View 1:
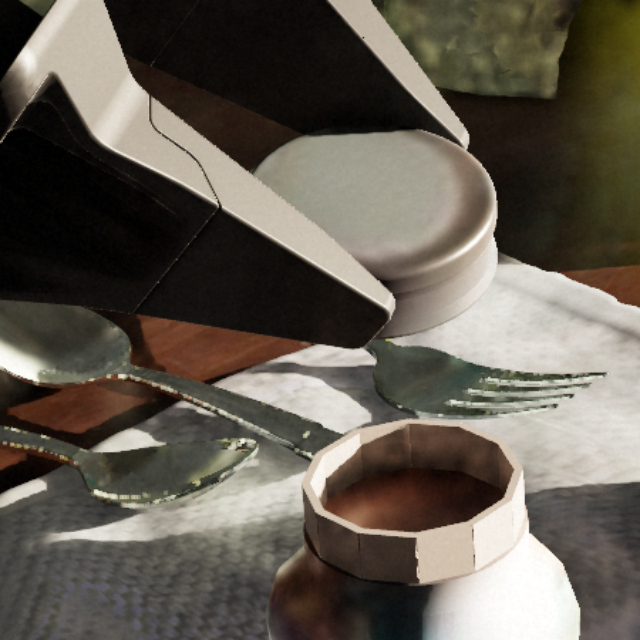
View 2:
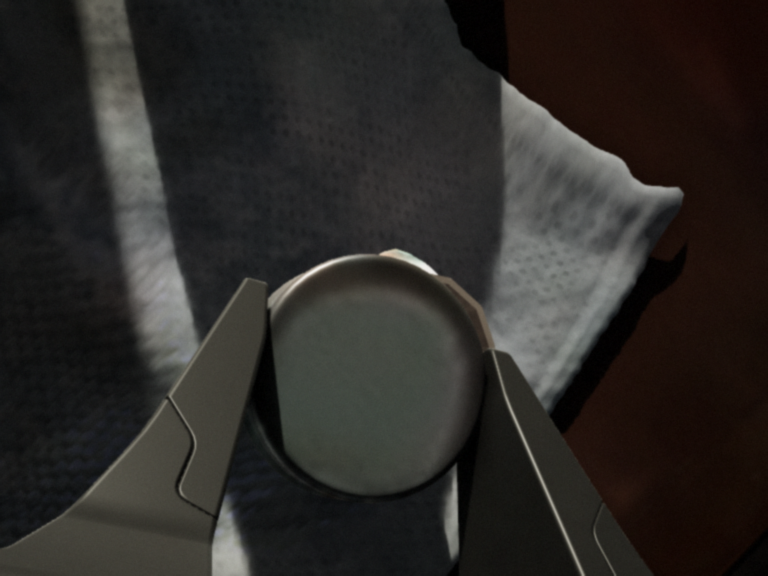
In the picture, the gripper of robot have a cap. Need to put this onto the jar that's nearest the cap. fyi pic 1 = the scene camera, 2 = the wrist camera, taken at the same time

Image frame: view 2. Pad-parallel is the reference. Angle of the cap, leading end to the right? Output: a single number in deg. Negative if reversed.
-1
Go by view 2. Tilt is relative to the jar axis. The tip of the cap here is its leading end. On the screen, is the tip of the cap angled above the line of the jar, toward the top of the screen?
No
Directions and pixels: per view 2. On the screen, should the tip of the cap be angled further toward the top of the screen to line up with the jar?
Yes
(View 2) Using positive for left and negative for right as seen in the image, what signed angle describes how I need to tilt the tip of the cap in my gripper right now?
-11°
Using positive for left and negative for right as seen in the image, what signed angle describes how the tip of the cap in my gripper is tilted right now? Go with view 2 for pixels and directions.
11°
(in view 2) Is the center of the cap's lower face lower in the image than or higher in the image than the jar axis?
lower
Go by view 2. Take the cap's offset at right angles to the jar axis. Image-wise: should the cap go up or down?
Up
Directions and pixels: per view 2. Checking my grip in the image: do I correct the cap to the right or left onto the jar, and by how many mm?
Right, 18.1 mm
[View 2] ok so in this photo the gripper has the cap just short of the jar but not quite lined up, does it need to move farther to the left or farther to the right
farther to the right
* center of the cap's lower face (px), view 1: [368, 258]
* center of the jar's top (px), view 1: [412, 476]
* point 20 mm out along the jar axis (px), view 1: [405, 370]
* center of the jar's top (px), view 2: [415, 350]
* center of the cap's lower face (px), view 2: [352, 379]
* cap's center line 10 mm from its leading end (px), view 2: [370, 376]
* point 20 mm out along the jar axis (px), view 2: [436, 348]
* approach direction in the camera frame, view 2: [-0.17, 0.10, 0.98]
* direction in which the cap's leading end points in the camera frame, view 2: [-0.35, 0.15, 0.93]
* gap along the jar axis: 30.7 mm
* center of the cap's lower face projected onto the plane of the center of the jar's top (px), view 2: [333, 378]
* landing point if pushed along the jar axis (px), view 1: [380, 419]
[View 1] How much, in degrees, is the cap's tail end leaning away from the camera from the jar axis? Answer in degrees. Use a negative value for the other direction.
-11
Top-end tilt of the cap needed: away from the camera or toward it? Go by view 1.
The top end needs tilting 11° away from the camera.
